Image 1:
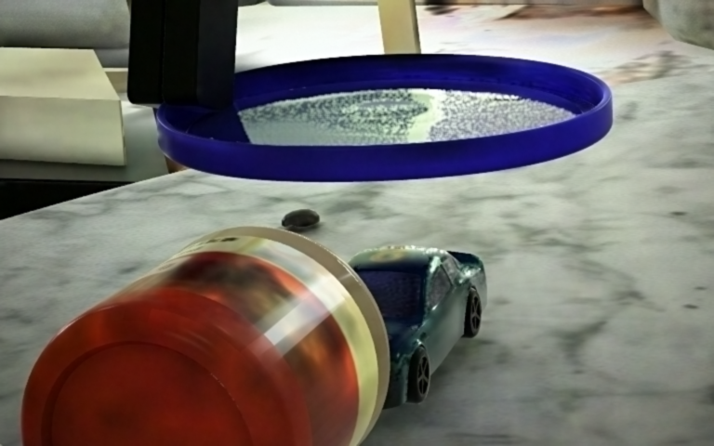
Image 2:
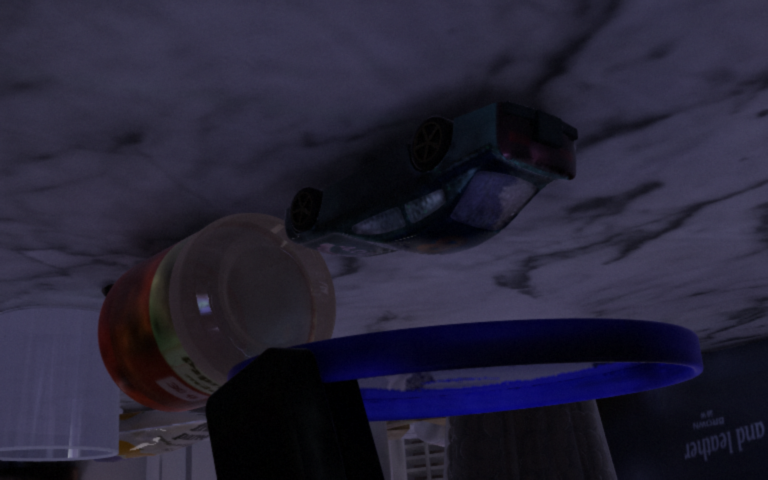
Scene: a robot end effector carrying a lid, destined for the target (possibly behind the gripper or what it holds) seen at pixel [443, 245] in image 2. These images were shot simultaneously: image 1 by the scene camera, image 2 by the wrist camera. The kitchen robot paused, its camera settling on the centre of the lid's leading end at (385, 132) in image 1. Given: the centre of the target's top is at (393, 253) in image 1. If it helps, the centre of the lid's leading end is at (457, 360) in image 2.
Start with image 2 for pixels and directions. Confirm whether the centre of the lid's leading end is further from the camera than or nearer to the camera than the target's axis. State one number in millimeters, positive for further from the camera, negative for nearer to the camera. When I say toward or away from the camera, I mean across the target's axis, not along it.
-1.5

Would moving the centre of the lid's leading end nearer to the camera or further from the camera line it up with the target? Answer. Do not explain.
further

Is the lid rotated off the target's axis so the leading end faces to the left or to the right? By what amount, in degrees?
left, 0.1°

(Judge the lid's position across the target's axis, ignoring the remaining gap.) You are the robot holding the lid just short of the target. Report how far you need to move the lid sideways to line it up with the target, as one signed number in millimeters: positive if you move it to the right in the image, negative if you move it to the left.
-0.7 mm

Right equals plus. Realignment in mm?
-0.7 mm

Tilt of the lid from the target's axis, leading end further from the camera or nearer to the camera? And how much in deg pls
nearer, 1.7°

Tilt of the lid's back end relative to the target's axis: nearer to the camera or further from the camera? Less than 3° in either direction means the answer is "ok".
ok
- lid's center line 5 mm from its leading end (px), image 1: (383, 106)
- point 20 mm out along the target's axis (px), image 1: (387, 153)
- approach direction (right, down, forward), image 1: [0.06, 0.97, 0.24]
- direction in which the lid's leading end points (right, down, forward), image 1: [0.05, 0.96, 0.27]
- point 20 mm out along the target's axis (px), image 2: (452, 342)
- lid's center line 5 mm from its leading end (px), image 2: (460, 386)
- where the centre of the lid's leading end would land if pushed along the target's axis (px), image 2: (446, 242)
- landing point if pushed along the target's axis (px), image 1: (392, 251)

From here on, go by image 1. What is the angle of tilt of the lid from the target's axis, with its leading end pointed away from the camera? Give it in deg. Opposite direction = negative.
1.4
